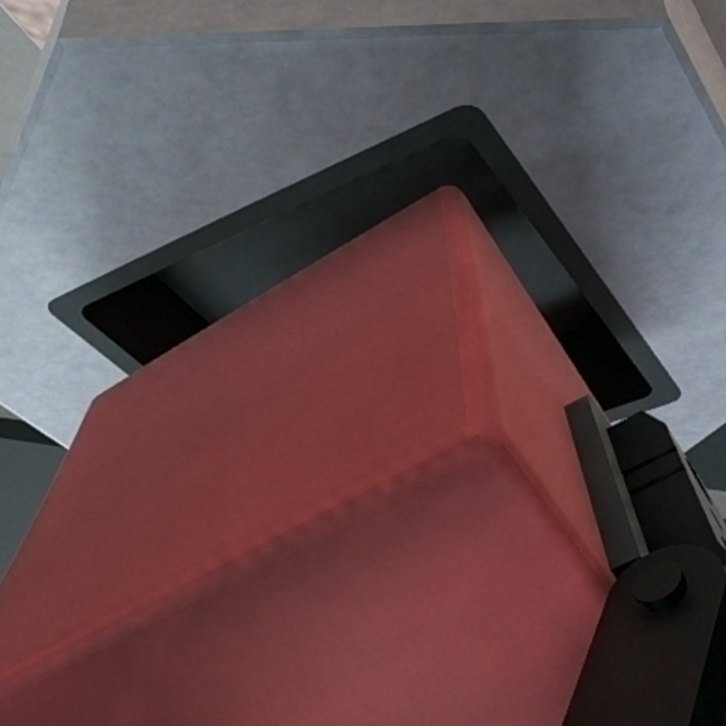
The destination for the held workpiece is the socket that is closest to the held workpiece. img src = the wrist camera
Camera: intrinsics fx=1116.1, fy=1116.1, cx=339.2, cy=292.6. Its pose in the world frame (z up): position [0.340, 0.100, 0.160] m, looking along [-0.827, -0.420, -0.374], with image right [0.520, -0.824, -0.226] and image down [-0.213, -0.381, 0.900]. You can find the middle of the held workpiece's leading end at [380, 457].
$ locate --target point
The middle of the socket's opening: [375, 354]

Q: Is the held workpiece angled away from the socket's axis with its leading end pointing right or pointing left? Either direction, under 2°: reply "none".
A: none
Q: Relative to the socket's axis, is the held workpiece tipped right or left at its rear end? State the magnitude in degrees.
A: Left, 1°
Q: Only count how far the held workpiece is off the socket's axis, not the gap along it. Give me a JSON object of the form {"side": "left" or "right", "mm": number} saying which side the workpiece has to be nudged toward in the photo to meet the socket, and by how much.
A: {"side": "left", "mm": 0.8}
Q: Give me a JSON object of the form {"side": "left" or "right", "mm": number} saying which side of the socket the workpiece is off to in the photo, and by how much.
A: {"side": "right", "mm": 0.8}
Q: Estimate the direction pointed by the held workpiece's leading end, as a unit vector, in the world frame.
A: [-0.65, -0.26, -0.71]
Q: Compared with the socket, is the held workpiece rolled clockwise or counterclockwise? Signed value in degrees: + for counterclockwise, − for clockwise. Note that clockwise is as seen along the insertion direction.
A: 1
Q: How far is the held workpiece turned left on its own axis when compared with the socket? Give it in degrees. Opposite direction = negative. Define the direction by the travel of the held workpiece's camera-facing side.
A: 1
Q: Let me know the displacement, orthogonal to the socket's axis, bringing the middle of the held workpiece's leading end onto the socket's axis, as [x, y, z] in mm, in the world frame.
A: [0.1, 1.0, 0.0]
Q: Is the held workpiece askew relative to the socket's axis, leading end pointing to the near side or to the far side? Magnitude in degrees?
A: Far side, 25°
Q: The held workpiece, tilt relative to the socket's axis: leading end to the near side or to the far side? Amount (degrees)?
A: Far side, 25°
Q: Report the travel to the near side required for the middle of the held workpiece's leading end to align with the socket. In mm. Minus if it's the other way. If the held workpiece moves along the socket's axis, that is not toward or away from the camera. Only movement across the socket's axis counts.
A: 0.6
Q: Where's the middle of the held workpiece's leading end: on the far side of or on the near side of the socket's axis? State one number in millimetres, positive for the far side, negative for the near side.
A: 0.6
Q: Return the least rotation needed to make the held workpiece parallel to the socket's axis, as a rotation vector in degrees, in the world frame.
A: [14, -20, -6]
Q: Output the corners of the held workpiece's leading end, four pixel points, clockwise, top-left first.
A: [83, 399], [452, 176], [671, 513], [322, 682]
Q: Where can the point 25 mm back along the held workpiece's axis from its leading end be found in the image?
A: [379, 549]
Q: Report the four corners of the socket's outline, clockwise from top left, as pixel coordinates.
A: [70, 310], [461, 129], [658, 394], [319, 504]
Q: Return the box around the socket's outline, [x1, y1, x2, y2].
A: [70, 129, 658, 504]
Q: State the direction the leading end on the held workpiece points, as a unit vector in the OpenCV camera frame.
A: [0.04, -0.41, 0.91]
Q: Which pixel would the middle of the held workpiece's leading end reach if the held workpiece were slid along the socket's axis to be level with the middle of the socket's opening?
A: [379, 356]
